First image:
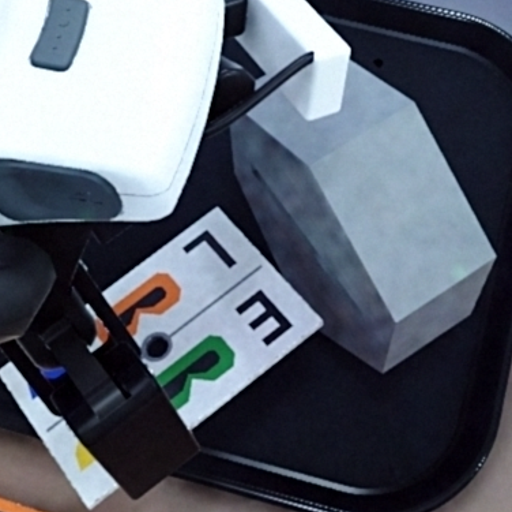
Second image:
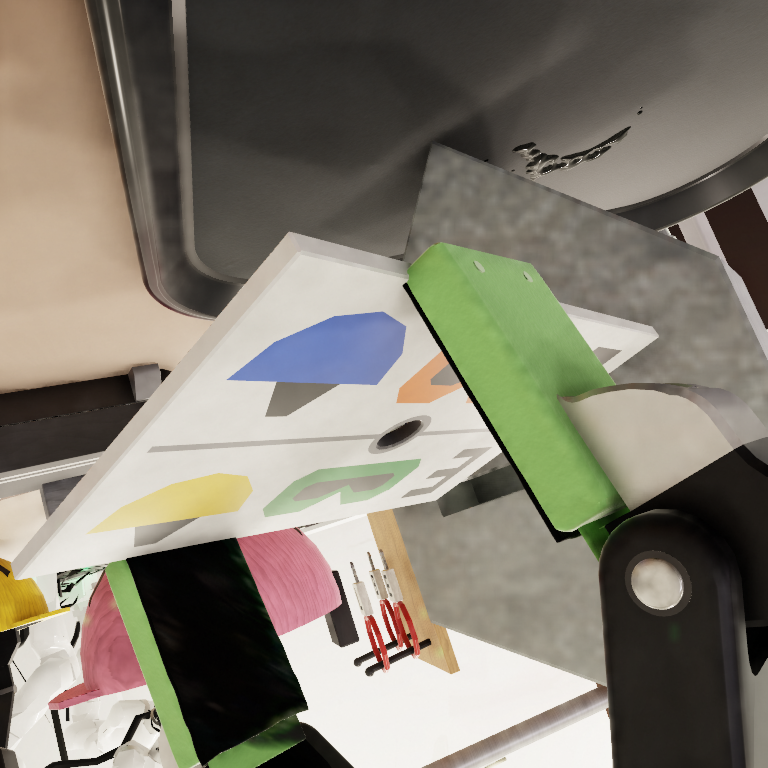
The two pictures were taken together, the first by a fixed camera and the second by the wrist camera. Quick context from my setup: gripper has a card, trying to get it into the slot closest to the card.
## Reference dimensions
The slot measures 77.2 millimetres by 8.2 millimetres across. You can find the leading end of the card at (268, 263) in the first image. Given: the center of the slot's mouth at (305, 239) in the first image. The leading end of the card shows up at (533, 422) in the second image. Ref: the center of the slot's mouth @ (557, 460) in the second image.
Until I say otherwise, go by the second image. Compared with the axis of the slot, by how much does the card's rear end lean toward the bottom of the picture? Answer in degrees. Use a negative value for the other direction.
-3
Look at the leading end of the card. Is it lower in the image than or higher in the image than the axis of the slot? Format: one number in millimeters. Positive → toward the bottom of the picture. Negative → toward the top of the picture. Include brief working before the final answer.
Leading end at (533, 422), slot at (557, 460)
Gap along the axis ≈ 15.3 mm
Pushed straight in, it lands at (554, 418)
Its miss has a component of 41.9 px toward the top of the picture
Scale that way ≈ 3.84 px/mm
Offset = 41.9 / 3.84 = 10.9 mm
So: -10.9
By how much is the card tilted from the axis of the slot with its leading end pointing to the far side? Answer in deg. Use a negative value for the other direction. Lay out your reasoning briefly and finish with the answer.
If it were straight, the card would be seen about 21° from end-on
It's seen about 27° from end-on
Its rear end leans 27 - 21 = 6° to the far side, so its leading end points to the near side
So: -6
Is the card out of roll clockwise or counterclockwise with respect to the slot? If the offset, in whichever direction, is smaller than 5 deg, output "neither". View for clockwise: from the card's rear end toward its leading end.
Counterclockwise
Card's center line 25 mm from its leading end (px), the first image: (218, 301)
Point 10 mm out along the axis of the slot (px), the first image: (284, 252)
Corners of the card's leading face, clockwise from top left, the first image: (217, 206), (322, 320), (323, 323), (219, 210)
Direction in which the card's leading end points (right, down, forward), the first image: [0.78, -0.59, 0.19]
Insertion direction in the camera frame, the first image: [0.83, -0.51, 0.23]
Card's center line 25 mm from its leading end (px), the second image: (480, 424)
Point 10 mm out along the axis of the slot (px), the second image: (543, 465)
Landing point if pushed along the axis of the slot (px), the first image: (300, 243)
